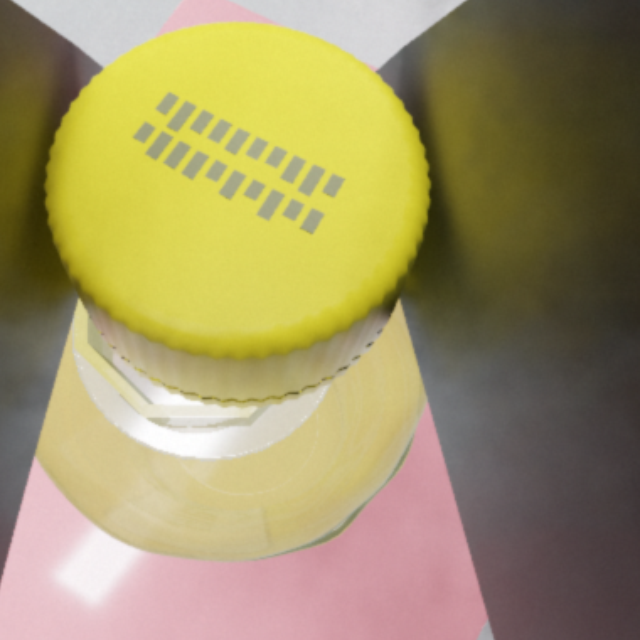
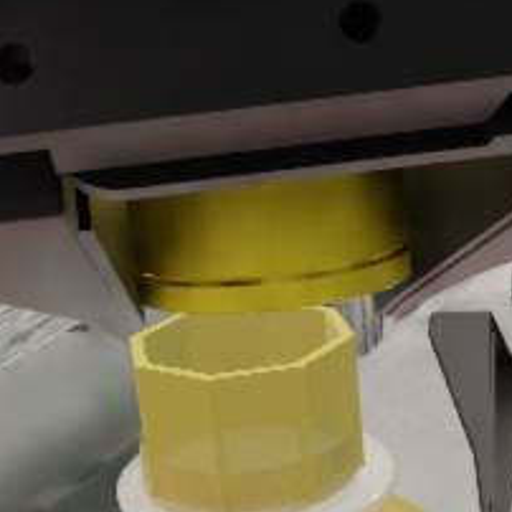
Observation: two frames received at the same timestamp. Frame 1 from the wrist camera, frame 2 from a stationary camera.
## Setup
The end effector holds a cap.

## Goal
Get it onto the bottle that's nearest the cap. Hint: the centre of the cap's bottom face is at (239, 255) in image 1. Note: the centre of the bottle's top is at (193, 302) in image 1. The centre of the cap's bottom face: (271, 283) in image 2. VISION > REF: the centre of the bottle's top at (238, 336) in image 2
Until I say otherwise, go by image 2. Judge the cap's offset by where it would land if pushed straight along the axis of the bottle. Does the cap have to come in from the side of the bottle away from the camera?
Yes
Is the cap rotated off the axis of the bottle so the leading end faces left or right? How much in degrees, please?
0°
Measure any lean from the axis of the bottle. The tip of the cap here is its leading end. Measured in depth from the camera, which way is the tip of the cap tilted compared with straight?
Toward the camera
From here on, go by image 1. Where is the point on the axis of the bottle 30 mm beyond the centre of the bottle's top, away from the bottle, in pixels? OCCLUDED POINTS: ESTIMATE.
(160, 212)
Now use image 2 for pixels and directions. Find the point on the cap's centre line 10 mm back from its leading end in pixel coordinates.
(263, 197)
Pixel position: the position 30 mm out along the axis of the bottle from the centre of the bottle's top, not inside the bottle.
(210, 72)
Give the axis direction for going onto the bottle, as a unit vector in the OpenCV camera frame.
[0.13, 0.94, 0.32]
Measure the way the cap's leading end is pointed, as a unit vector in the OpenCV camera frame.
[0.12, 0.97, 0.22]
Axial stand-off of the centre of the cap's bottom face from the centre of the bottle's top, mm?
4.5 mm
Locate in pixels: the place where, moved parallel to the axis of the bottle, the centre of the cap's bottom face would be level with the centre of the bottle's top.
(275, 319)
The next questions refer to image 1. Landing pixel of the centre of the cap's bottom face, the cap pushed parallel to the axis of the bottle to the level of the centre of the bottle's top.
(240, 266)
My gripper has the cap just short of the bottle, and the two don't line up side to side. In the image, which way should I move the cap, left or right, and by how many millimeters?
Left, 4.7 mm
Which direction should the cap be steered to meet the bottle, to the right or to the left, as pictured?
It should be steered to the left.
